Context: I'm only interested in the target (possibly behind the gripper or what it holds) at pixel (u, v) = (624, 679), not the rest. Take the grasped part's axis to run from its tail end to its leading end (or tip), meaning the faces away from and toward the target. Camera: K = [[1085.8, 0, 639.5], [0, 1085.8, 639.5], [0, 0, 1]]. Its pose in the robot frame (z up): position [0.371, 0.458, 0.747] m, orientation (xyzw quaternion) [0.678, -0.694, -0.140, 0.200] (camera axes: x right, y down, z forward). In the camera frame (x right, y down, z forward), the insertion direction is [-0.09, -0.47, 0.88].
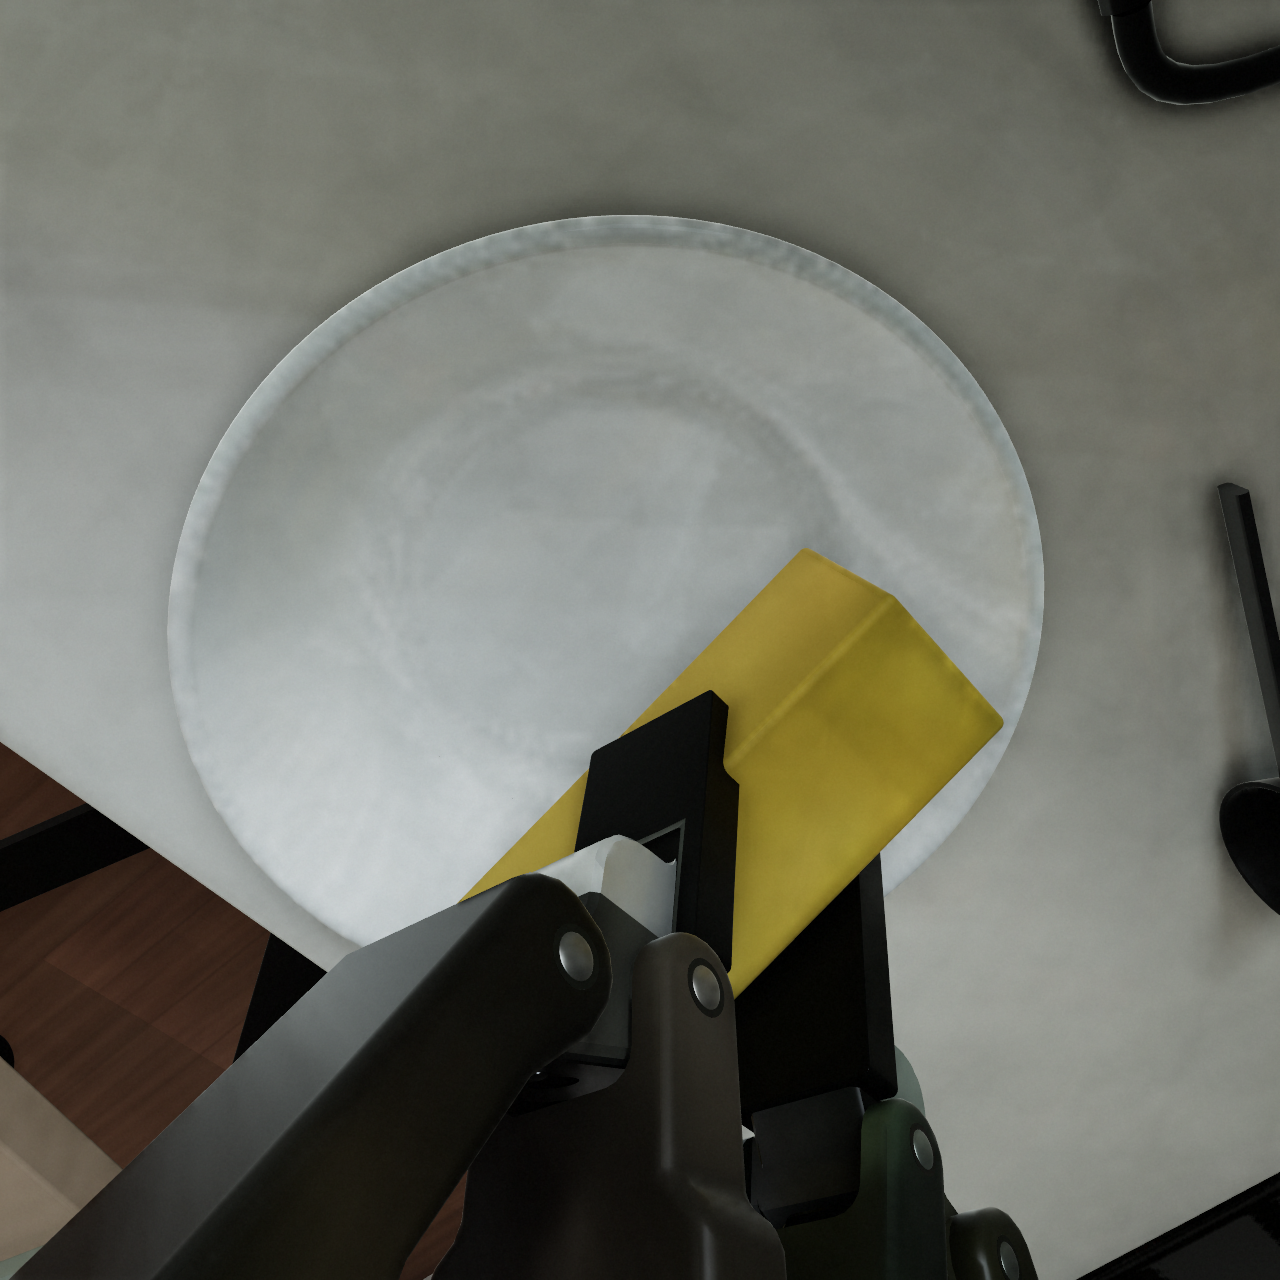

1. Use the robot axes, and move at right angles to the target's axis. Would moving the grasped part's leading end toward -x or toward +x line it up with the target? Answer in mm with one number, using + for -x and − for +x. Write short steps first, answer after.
Move to the right ≈ -3.4 mm, along [0.14, -0.99, 0.00]
Move away from the viewer ≈ -14.8 mm, along [-0.99, -0.14, 0.00]
x: -3.4 × 0.14 + -14.8 × -0.99 = 14.2 mm
Final answer: -14.2
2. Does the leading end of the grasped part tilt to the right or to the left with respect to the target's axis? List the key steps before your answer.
Leading end at [667, 799]
20 mm back along its center line: [715, 867]
If it were straight, that would be at [683, 887]
The difference has a component of 35.6 px to the right
At about 7.34 px/mm, that's 35.6 / 7.34 = 4.9 mm
Its tail end leans asin(4.9 / 20) = 14° that way, so its leading end points to the left
Final answer: left
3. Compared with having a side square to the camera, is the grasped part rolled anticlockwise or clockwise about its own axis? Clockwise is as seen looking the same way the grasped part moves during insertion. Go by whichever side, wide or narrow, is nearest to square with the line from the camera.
anticlockwise
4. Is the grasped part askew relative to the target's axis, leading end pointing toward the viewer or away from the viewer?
away
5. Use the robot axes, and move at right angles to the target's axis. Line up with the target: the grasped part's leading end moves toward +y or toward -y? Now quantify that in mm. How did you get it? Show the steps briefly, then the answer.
Move to the right ≈ -3.4 mm, along [0.14, -0.99, 0.00]
Move away from the viewer ≈ -14.8 mm, along [-0.99, -0.14, 0.00]
y: -3.4 × -0.99 + -14.8 × -0.14 = 5.4 mm
Final answer: +y, 5.4 mm
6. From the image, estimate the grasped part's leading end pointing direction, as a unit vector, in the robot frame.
[-0.13, 0.23, -0.97]
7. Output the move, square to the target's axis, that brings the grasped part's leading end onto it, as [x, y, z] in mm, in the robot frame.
[14.2, 5.4, 0.0]
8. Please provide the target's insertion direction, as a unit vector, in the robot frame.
[0.00, 0.00, -1.00]
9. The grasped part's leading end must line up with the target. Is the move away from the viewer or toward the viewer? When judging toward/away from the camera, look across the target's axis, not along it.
toward
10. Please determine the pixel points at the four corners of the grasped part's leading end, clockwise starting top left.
[805, 540], [910, 659], [540, 1036], [407, 949]
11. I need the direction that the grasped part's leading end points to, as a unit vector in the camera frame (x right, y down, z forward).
[-0.31, -0.33, 0.89]
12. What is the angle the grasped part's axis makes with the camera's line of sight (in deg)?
34 degrees
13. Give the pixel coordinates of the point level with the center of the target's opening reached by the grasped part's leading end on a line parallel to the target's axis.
[658, 753]
